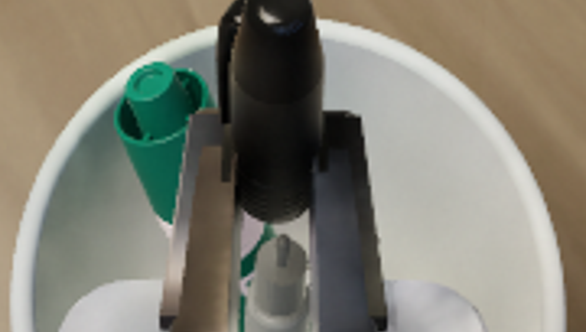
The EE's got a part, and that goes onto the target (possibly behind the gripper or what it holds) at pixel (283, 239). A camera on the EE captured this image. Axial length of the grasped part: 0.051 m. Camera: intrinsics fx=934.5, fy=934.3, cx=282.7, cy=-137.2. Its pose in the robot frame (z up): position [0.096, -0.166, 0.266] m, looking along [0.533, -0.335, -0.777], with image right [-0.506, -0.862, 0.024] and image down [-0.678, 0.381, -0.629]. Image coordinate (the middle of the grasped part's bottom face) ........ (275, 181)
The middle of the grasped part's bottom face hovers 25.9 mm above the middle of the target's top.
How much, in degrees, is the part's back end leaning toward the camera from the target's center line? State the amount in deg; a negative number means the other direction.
0
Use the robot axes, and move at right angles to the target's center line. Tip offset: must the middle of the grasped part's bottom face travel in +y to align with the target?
no
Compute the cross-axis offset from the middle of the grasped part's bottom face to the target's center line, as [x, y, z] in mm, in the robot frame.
[-1.1, -1.4, 0.0]
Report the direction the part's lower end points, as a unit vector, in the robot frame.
[-0.01, -0.01, -1.00]
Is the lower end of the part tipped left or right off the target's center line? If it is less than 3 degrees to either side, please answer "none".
none
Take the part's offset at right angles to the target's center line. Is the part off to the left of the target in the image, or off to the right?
It's off to the left.
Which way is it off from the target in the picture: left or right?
Left
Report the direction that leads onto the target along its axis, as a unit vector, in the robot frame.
[0.00, 0.00, -1.00]
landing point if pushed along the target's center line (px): (272, 238)
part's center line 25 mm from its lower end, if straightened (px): (279, 108)
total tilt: 1 degree
